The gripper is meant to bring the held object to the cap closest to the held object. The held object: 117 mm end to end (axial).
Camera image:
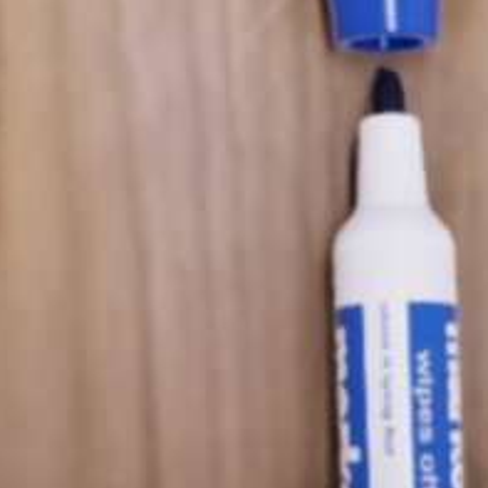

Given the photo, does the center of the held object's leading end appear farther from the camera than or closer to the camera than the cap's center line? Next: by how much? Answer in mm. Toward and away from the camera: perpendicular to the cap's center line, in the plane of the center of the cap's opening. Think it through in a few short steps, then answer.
Leading end at (383, 62), cap at (386, 43)
Gap along the axis ≈ 2.3 mm
Pushed straight in, it lands at (382, 46)
Its miss has a component of 2.4 px farther from the camera
Scale that way ≈ 1.32 px/mm
Offset = 2.4 / 1.32 = 1.8 mm
Answer: 1.8 mm farther

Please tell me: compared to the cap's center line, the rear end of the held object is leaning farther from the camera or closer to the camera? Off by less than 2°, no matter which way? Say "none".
Closer
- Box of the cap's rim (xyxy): [350, 36, 422, 50]
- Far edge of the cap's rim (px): (386, 50)
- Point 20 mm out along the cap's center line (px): (391, 184)
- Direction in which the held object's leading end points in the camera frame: [-0.03, -1.00, -0.05]
